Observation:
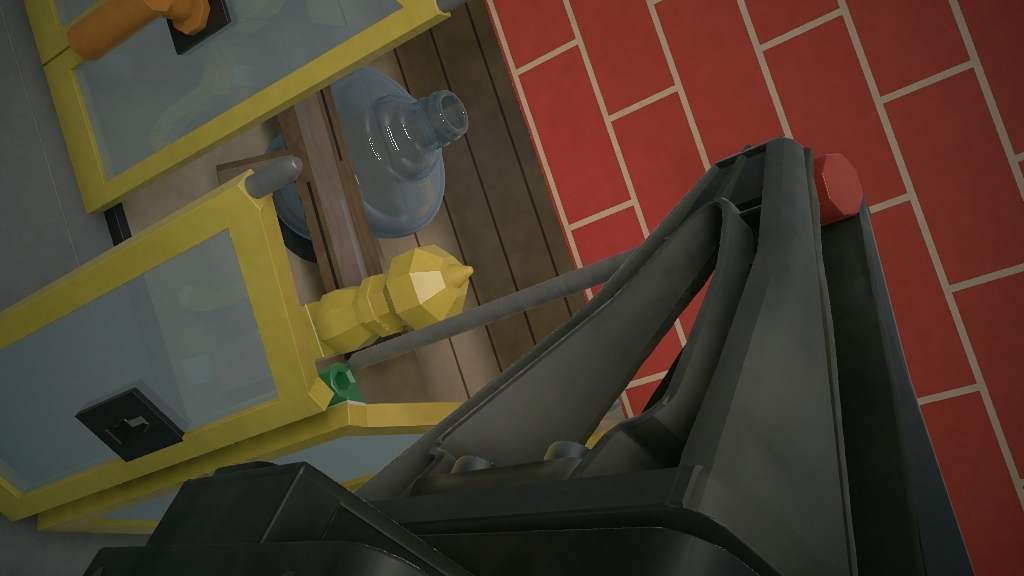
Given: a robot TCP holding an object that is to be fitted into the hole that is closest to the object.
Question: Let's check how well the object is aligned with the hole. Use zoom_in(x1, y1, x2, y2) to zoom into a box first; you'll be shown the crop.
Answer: zoom_in(320, 290, 460, 430)
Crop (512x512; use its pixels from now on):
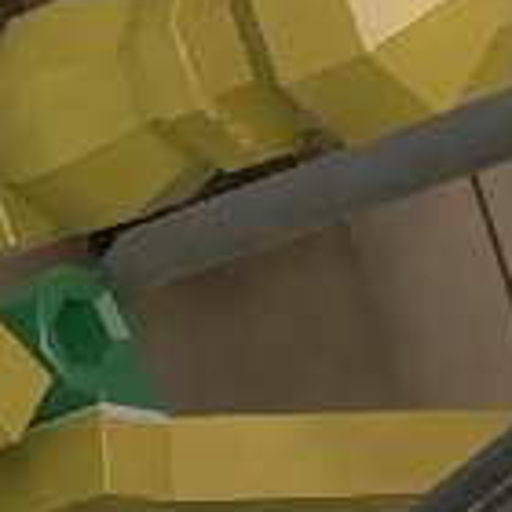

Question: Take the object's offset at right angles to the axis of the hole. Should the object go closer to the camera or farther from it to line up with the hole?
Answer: Closer

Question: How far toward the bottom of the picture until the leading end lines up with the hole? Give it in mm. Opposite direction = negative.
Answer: 3.2

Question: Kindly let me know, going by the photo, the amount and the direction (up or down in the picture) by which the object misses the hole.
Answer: Up, 3.2 mm

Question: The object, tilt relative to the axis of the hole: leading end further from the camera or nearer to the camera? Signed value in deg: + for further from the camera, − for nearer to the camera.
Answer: 16
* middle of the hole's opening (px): (90, 329)
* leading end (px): (108, 270)
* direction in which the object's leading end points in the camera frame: [-0.62, 0.24, 0.75]
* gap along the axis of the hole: 1.9 mm
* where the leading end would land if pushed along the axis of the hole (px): (87, 278)
